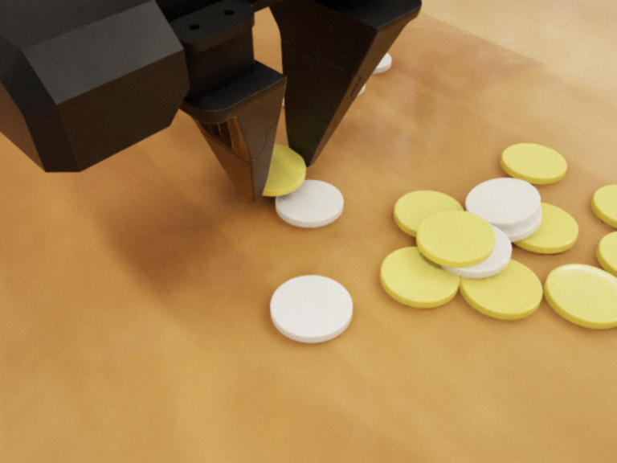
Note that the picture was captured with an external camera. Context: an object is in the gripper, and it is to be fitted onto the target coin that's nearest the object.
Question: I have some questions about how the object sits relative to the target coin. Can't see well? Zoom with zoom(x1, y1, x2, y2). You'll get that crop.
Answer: zoom(110, 100, 340, 330)
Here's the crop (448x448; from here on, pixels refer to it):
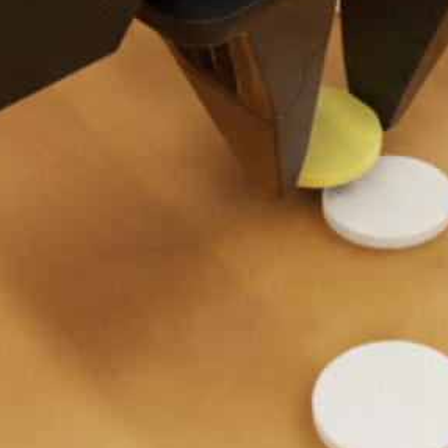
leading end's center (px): (315, 141)
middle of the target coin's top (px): (388, 193)
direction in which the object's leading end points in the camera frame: [-0.06, 0.65, 0.76]
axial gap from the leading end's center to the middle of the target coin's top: 7 mm
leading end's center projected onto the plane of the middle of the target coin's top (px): (316, 169)

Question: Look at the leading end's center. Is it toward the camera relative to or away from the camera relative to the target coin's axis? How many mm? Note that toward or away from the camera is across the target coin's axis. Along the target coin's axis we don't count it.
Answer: away, 9 mm

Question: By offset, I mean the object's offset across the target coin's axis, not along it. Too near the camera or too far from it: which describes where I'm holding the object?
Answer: Too far from it.

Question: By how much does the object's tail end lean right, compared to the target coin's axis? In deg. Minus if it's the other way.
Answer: 4

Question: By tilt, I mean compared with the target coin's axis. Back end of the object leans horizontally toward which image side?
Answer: Right

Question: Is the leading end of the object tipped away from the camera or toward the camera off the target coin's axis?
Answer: away

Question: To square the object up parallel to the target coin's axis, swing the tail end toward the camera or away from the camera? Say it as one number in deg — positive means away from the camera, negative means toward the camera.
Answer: 9
